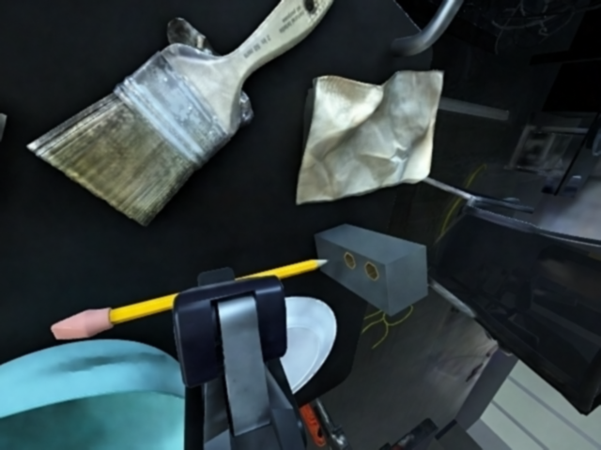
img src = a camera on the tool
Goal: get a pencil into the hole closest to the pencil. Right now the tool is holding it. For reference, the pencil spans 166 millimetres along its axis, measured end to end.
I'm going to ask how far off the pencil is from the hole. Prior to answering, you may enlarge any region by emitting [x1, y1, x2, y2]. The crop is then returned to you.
[280, 220, 380, 320]
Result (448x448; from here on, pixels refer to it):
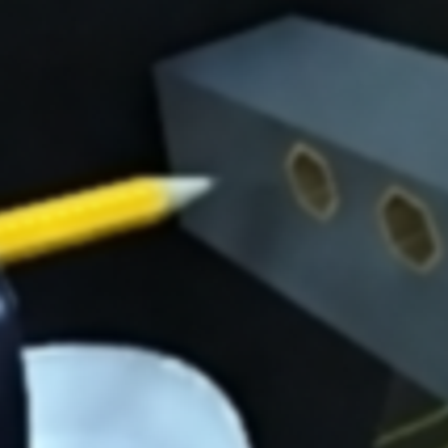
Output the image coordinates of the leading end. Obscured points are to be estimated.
(220, 180)
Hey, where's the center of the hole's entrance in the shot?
(311, 182)
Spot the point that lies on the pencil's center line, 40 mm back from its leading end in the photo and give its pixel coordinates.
(21, 233)
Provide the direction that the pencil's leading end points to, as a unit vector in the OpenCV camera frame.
[0.88, -0.15, 0.46]
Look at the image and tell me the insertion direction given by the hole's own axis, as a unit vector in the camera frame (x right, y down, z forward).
[0.88, -0.28, 0.39]
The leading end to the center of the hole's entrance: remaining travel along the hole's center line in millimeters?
17.8 mm
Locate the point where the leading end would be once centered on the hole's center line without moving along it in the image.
(233, 215)
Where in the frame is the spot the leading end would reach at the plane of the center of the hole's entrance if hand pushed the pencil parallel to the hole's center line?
(298, 148)
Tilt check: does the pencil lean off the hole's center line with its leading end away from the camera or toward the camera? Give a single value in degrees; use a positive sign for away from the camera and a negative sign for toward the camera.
6
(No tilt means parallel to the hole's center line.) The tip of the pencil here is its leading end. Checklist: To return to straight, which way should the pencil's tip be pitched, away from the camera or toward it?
The tip should be pitched 6° toward the camera.
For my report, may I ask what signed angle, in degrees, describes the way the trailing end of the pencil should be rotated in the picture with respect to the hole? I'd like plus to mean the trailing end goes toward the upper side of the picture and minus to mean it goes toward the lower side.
-6°
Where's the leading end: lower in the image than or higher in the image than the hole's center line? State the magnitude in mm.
higher, 6.6 mm
